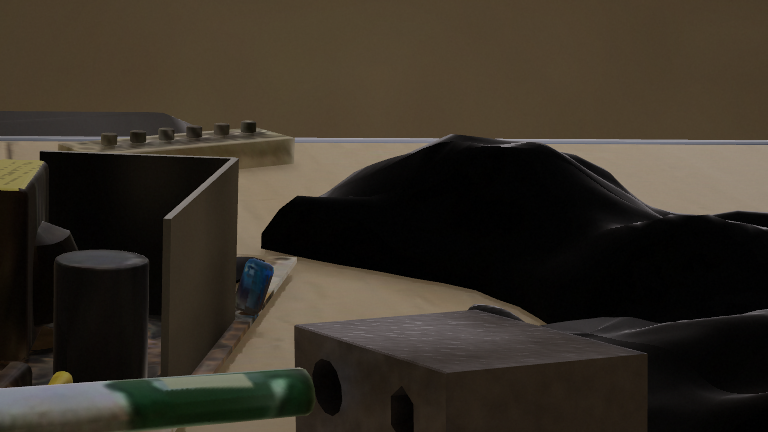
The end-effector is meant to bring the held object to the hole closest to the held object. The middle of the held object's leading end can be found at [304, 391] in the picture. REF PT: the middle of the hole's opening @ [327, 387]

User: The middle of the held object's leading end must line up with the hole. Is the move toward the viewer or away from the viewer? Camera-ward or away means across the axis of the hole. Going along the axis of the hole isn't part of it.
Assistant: away
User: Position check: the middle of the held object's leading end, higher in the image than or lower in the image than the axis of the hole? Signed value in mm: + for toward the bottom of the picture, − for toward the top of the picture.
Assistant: 0.3
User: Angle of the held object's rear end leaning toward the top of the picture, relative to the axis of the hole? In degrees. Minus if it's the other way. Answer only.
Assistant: 1
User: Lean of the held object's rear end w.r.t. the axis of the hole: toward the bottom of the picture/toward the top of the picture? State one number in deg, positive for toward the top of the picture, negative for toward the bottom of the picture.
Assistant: 1
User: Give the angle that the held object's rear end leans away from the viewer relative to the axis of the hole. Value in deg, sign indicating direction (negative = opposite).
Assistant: -2
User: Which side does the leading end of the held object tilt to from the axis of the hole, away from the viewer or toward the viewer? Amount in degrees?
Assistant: 2° away
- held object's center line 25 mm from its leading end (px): [184, 401]
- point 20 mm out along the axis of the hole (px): [232, 396]
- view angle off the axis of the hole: 66°
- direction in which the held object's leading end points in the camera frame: [0.88, -0.04, 0.47]
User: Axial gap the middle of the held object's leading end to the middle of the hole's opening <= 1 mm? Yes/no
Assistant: no
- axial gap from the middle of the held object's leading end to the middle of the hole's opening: 5.9 mm
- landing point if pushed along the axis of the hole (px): [332, 388]
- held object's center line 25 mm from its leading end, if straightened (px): [183, 403]
